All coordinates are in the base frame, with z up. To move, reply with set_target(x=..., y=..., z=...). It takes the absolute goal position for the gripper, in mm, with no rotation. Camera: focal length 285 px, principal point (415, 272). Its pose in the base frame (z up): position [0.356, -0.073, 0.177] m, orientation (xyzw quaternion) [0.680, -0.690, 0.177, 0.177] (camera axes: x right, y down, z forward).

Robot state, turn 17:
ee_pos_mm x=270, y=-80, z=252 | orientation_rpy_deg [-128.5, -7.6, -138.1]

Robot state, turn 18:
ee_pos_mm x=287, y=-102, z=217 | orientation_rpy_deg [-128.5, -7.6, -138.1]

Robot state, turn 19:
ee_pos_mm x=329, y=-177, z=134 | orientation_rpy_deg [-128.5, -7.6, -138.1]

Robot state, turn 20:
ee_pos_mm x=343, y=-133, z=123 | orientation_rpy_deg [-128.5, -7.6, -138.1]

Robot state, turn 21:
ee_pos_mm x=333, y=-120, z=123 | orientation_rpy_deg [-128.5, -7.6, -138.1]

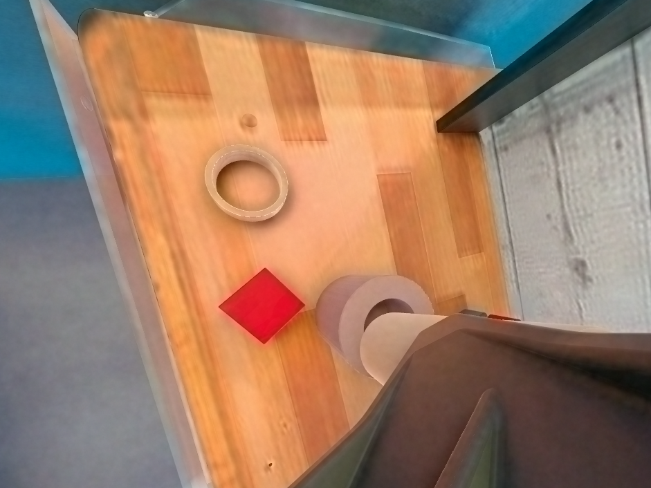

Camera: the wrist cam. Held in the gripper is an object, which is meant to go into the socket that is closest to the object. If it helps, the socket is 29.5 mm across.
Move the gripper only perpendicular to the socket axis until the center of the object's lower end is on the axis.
set_target(x=337, y=-130, z=123)

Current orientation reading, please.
[-128.5, -7.6, -138.1]

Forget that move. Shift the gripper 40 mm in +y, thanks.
set_target(x=333, y=-80, z=123)

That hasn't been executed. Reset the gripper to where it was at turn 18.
set_target(x=287, y=-102, z=217)
